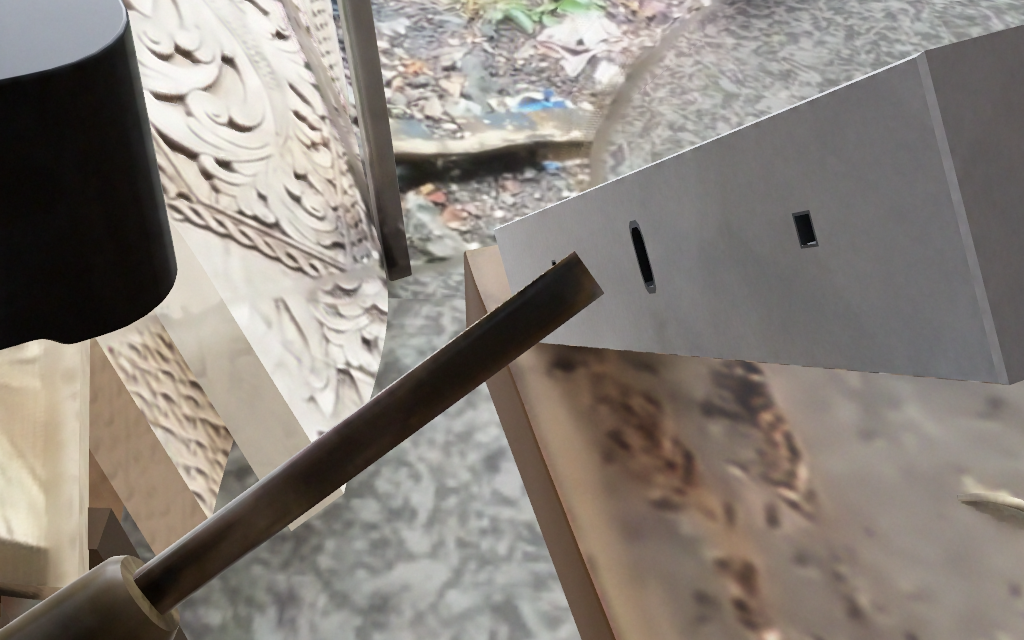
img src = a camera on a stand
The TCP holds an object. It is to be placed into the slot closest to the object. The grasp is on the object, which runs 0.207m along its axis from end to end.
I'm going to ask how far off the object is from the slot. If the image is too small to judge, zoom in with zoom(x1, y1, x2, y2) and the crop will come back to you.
zoom(370, 120, 720, 470)
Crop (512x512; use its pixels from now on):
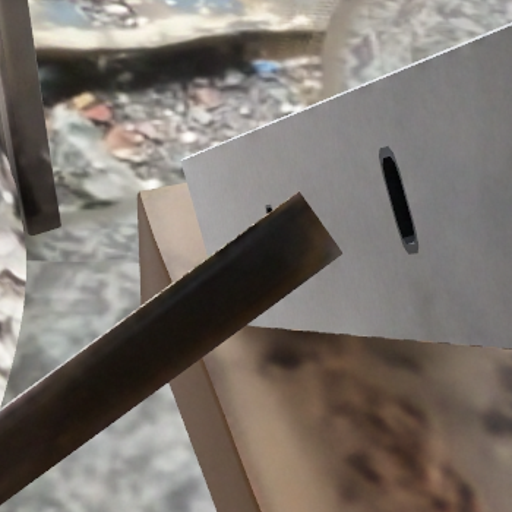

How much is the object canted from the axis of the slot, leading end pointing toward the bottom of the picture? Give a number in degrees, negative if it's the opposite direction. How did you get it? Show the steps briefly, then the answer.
Leading end at (321, 222)
30 mm back along its center line: (110, 376)
If it were straight, that would be at (72, 294)
The difference has a component of 90.0 px toward the bottom of the picture
At about 8.86 px/mm, that's 90.0 / 8.86 = 10.2 mm
Its back end leans asin(10.2 / 30) = 20° that way, so its leading end points toward the top of the picture
Final answer: -20

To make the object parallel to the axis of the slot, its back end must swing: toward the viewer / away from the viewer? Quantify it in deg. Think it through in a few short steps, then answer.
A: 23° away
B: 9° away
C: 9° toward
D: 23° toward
If it were straight, the object would be seen about 74° from end-on
It's seen about 83° from end-on
Its back end leans 83 - 74 = 9° away from the viewer, so its leading end points toward the viewer
Final answer: C
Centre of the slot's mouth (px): (398, 200)
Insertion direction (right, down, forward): [0.94, -0.28, 0.20]
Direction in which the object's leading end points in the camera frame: [0.81, -0.59, 0.05]
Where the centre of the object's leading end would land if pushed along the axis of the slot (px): (398, 199)
